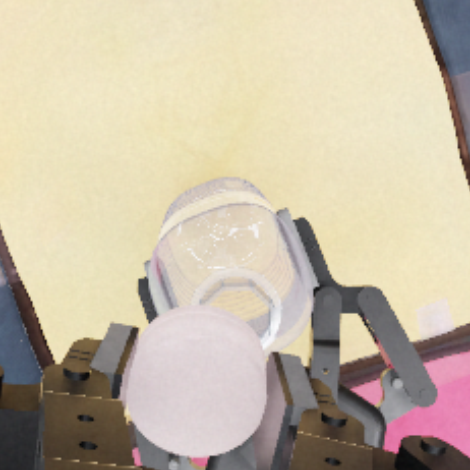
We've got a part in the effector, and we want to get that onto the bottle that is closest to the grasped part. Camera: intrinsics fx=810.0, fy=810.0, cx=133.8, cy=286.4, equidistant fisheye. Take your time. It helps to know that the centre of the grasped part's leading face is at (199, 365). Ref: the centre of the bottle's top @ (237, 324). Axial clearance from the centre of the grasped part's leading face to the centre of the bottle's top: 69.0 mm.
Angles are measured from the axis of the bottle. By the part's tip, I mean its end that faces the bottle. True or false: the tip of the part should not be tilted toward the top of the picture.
True

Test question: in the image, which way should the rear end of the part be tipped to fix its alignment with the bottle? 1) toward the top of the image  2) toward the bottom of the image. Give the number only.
1

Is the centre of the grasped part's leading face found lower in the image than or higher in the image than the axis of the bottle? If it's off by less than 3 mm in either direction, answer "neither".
higher

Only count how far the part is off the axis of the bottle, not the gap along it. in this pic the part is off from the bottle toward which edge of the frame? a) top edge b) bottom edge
a

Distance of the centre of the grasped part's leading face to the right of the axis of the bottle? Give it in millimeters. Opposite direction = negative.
-12.7

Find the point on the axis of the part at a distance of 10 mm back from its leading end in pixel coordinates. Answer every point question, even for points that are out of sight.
(197, 385)

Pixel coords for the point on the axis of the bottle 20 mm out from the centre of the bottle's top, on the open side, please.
(240, 341)

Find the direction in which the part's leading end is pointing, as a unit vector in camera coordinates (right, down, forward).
[0.12, -0.38, 0.92]

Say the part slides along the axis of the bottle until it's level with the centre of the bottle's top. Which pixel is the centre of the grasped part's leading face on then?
(198, 299)

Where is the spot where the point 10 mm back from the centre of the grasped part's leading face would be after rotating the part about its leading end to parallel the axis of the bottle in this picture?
(199, 378)
